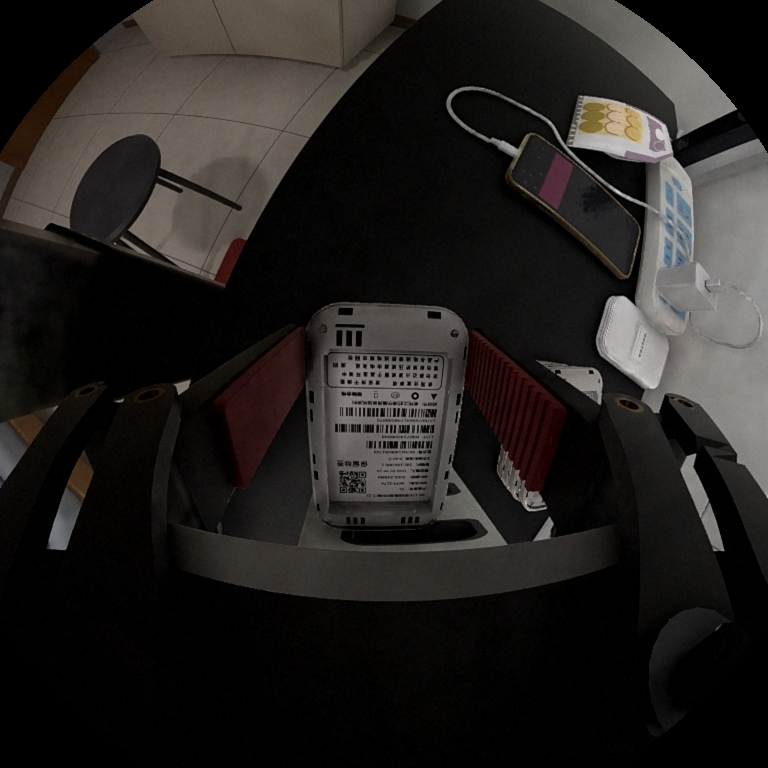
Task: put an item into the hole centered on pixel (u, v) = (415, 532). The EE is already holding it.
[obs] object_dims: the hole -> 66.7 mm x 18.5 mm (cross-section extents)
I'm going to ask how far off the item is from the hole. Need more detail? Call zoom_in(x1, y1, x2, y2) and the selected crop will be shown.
zoom_in(210, 220, 620, 630)
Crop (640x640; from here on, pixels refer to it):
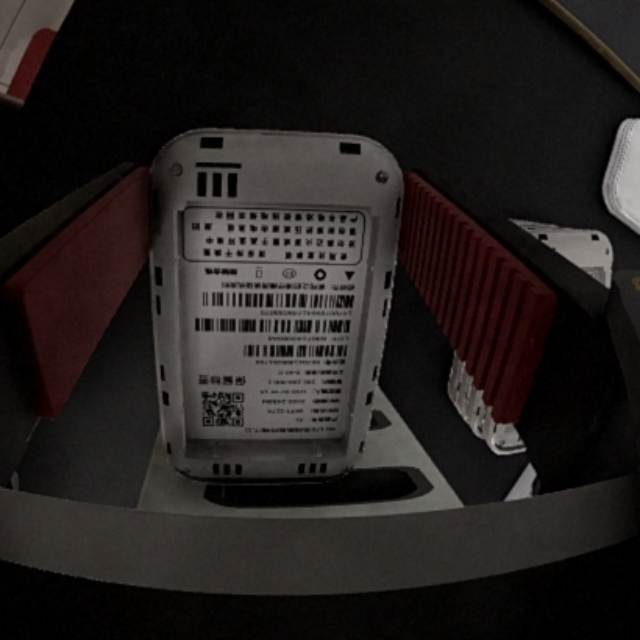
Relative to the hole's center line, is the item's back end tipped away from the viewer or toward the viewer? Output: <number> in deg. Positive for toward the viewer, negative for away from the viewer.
11
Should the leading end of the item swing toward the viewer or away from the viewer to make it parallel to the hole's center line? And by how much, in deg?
11 deg toward
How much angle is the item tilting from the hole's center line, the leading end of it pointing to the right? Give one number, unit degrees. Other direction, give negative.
-1
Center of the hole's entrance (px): [321, 487]
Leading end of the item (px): [263, 476]
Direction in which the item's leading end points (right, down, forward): [-0.04, 0.95, 0.32]
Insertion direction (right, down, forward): [-0.04, 0.99, 0.14]
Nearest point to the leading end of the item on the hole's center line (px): [322, 477]
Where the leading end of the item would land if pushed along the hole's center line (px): [262, 486]
